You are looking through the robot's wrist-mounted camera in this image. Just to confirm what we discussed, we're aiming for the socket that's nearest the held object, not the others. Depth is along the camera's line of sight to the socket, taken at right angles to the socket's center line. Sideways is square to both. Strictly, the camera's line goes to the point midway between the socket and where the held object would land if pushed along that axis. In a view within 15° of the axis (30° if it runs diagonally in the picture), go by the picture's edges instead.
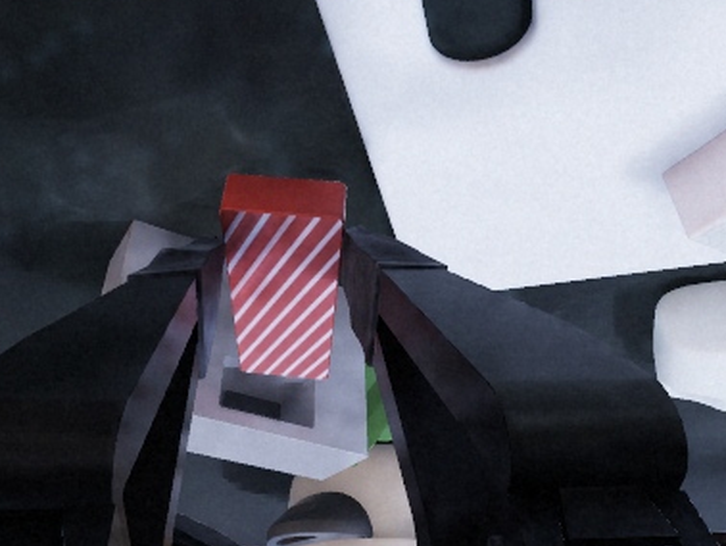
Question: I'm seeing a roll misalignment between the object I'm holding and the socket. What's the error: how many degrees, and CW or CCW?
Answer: 3° CW
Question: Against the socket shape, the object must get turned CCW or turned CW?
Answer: CCW
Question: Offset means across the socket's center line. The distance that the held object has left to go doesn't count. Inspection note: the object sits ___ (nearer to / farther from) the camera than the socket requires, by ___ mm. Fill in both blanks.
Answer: Farther from, 4 mm
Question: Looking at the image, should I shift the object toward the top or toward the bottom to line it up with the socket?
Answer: Shift it toward the bottom of the image.
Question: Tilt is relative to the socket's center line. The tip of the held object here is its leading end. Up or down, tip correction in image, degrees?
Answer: Up 19°
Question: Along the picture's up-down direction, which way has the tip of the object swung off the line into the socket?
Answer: Downward
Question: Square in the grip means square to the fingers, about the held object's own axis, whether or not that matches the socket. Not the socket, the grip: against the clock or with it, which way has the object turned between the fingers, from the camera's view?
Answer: with
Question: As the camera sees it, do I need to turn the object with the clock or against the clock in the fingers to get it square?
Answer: against
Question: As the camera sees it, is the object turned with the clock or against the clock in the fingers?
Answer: with
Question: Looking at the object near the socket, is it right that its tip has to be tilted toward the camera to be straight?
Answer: Yes
